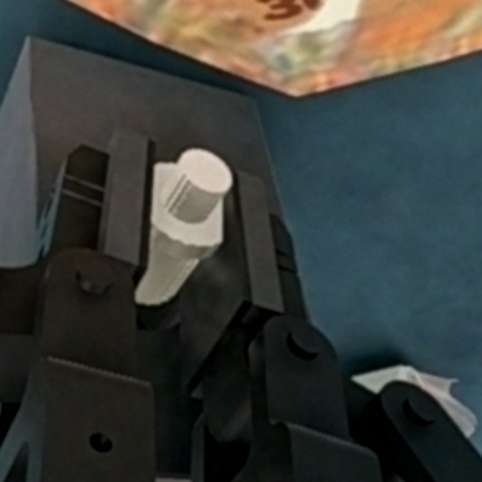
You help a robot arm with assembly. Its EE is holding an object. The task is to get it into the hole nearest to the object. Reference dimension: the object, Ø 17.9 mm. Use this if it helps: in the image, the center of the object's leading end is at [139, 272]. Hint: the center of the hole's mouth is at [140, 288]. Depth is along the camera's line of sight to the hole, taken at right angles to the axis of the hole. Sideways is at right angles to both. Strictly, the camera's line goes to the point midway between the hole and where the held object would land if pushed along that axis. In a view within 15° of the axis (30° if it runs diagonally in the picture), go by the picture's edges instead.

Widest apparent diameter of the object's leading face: 81 px
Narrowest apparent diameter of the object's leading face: 58 px
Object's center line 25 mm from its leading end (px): [198, 182]
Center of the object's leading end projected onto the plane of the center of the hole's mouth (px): [132, 283]
